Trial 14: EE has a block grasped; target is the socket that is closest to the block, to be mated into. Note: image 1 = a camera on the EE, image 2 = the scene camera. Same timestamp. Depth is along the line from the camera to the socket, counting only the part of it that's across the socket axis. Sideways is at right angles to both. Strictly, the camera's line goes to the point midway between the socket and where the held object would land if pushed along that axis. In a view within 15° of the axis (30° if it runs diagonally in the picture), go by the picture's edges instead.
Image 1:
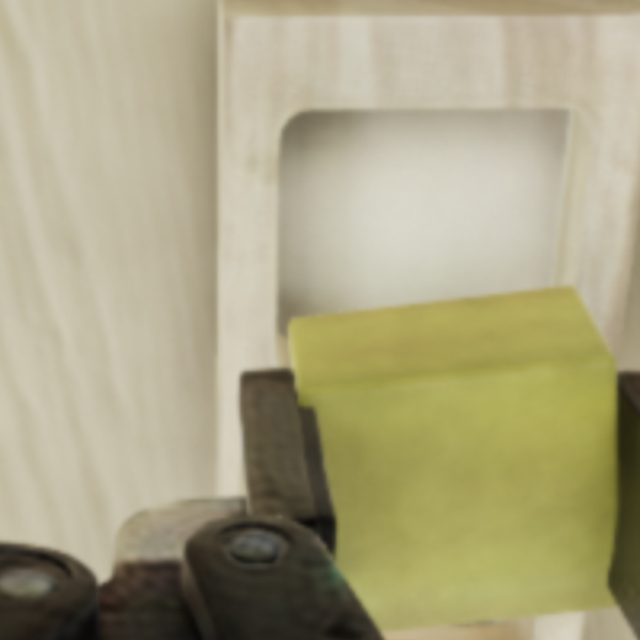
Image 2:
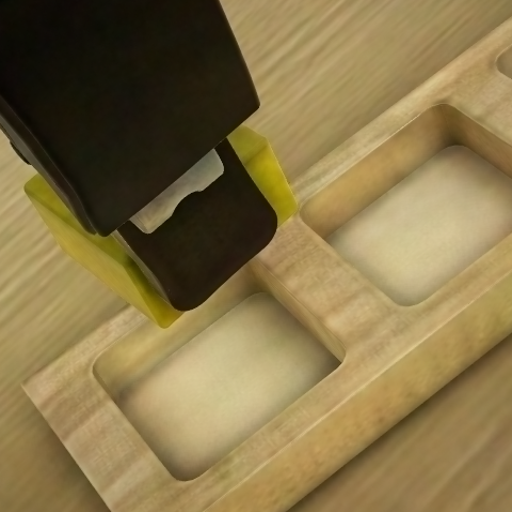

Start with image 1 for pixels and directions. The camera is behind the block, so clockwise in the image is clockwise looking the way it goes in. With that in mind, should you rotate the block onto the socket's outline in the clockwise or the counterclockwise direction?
Rotate it in the clockwise direction.
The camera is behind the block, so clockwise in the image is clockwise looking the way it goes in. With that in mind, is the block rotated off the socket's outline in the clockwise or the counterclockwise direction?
It's rotated off in the counterclockwise direction.
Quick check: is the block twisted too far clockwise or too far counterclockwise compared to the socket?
counterclockwise
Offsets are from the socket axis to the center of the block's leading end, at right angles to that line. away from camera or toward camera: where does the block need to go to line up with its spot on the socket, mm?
toward camera, 3.3 mm
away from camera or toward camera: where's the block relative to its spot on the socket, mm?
away from camera, 3.3 mm
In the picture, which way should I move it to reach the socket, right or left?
right
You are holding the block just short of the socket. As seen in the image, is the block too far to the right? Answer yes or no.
No
